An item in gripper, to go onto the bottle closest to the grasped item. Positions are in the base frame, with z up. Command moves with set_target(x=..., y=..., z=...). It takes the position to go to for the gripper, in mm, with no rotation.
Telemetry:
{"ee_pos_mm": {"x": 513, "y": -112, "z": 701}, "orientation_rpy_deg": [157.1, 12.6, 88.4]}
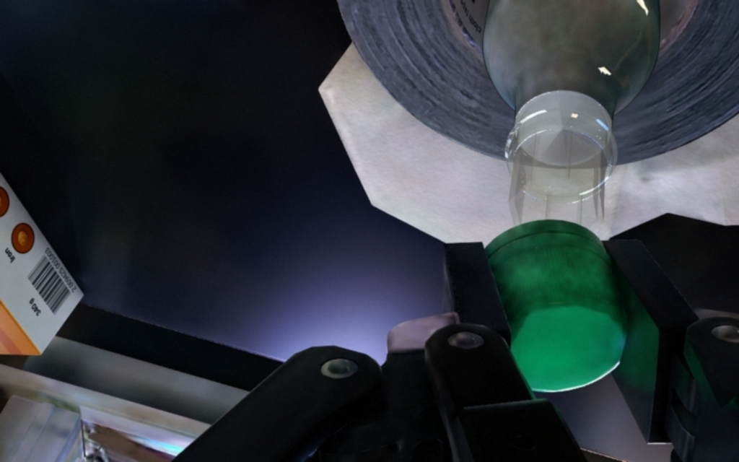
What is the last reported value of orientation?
[157.1, 12.6, 88.4]
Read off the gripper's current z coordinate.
701 mm
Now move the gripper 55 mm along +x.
set_target(x=568, y=-112, z=701)
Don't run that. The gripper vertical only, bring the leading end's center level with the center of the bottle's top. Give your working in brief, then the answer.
Now at {"x": 513, "y": -112, "z": 701}
Move by {"x": 0, "y": 0, "z": -25}
x: 513 + 0 = 513
y: -112 + 0 = -112
z: 701 - 25 = 676
Final answer: set_target(x=513, y=-112, z=676)
